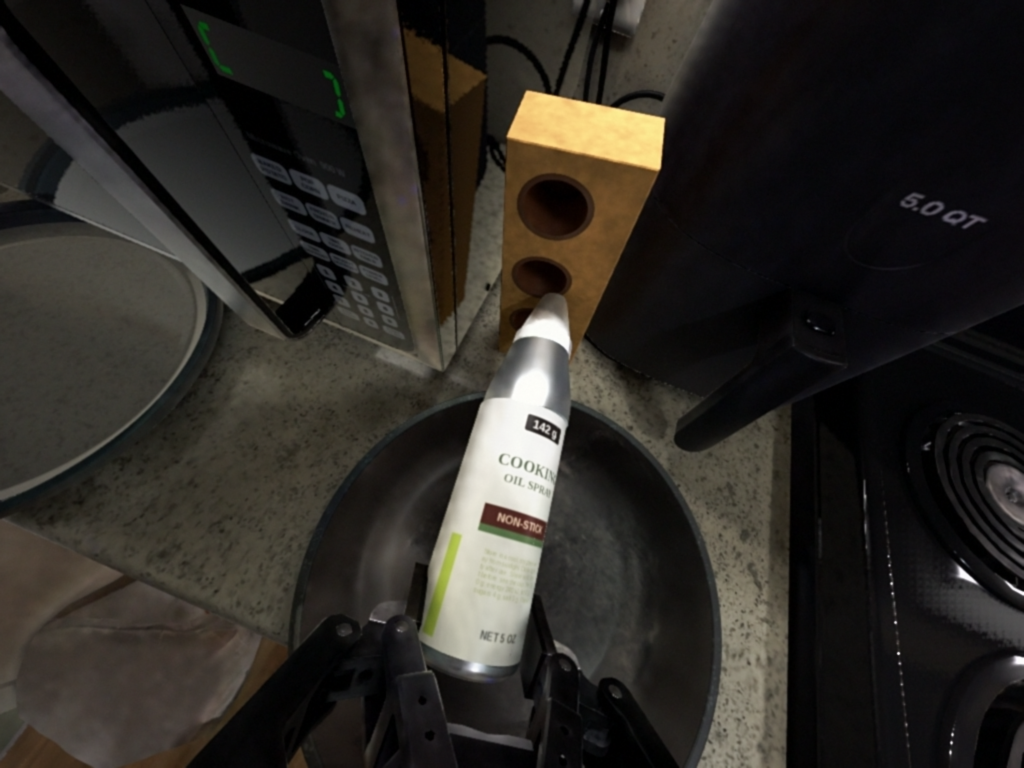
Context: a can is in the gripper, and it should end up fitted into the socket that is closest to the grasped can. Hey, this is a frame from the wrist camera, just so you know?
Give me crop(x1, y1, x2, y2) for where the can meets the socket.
crop(450, 210, 710, 470)
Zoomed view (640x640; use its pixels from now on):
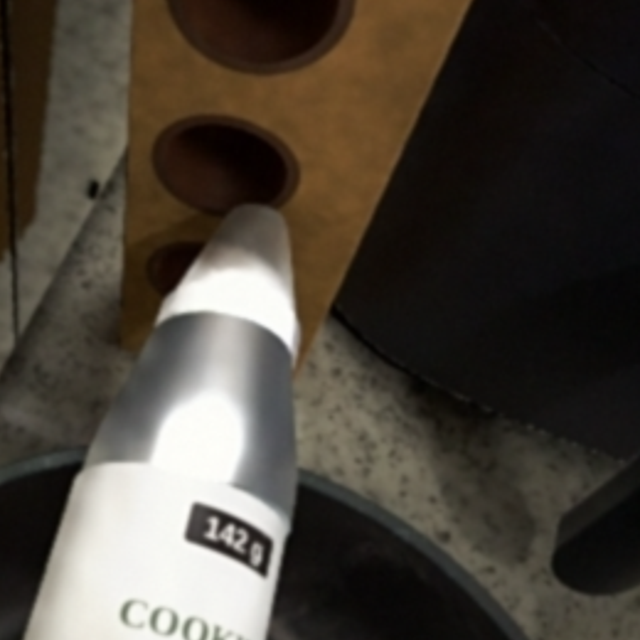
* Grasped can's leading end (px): [258, 220]
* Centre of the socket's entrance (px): [224, 169]
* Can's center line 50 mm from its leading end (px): [221, 363]
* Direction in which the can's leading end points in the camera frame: [0.25, -0.87, 0.42]
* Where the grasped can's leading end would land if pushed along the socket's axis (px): [262, 201]

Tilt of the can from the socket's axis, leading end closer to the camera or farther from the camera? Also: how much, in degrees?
Farther, 0.2°

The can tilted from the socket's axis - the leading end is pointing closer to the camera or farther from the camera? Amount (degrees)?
Farther, 0.2°

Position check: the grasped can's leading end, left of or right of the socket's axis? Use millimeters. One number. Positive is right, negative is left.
13

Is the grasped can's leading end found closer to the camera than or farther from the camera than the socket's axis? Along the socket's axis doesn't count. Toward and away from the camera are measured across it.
Farther

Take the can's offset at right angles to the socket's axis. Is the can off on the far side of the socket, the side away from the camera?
Yes
